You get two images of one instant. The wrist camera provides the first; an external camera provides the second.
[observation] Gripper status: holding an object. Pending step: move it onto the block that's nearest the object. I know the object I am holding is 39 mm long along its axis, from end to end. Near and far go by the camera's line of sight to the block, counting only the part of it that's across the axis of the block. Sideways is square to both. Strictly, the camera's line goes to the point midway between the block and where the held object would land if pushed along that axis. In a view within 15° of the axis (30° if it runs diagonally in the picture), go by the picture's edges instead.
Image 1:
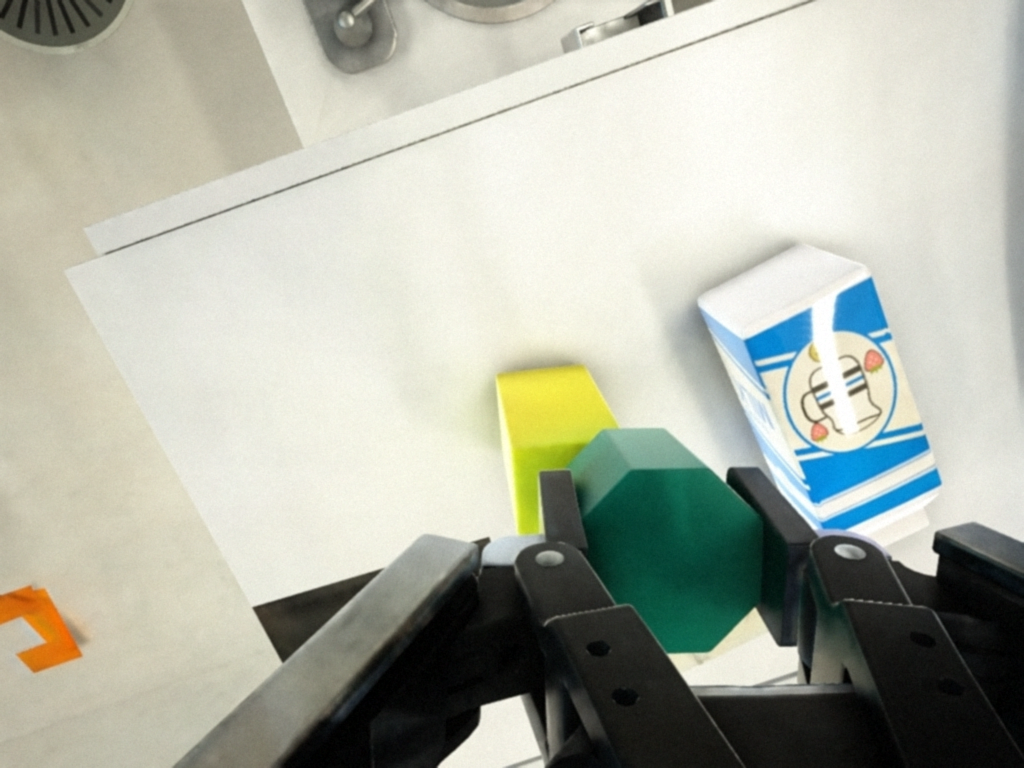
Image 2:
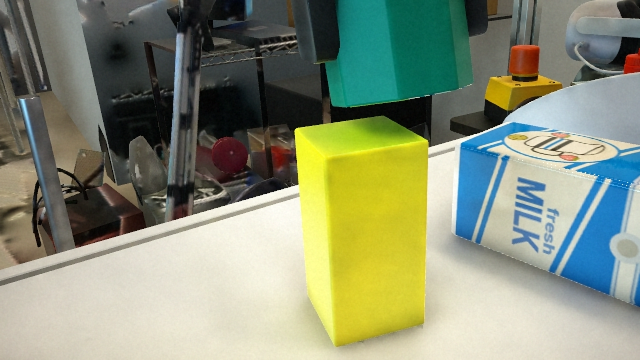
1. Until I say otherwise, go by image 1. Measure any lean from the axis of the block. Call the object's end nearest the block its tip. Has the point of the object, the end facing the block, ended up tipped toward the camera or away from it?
Away from it

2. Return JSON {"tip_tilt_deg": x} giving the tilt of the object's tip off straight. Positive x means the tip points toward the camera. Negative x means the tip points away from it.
{"tip_tilt_deg": -13}

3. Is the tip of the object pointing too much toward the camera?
No

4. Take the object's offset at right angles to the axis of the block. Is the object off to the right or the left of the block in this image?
The right

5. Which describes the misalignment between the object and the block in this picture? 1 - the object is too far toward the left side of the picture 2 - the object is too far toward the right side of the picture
2
